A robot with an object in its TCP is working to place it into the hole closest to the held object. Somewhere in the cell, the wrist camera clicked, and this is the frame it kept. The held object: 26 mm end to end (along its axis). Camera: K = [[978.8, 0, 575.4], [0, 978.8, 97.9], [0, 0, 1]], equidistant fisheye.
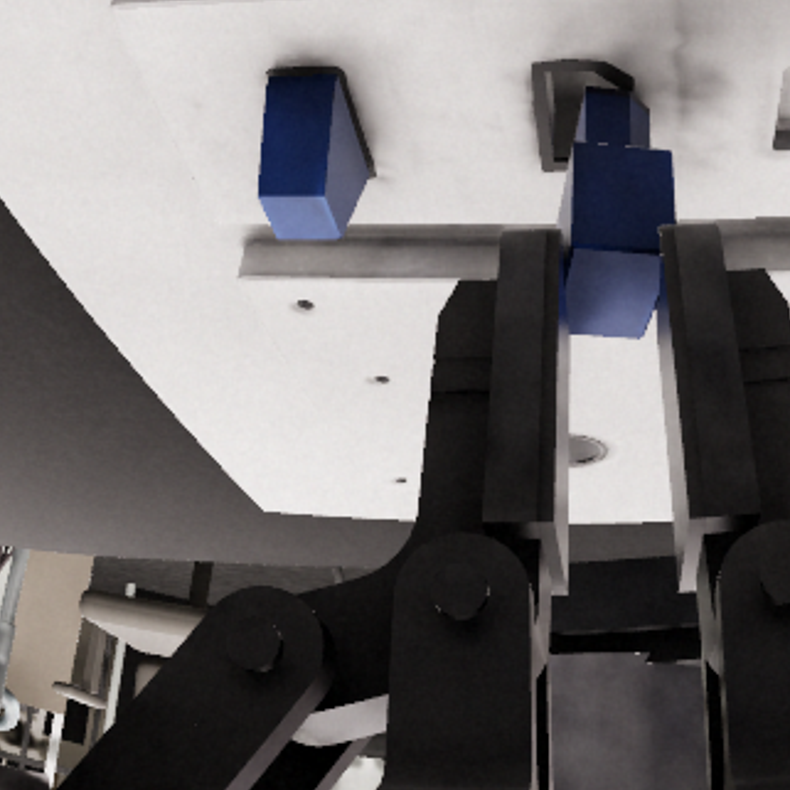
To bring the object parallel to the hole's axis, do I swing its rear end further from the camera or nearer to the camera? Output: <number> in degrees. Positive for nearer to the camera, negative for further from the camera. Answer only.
1
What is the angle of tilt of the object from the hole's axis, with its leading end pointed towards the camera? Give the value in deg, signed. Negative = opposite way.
1
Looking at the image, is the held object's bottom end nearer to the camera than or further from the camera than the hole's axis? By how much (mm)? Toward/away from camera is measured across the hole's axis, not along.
0.6 mm further
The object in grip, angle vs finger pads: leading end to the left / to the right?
right
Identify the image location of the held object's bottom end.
[609, 132]
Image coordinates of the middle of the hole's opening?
[584, 118]
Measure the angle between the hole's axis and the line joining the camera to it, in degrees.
48
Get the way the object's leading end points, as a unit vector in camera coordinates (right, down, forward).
[0.02, -0.74, 0.67]
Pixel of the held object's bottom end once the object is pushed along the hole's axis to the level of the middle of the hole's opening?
[609, 121]
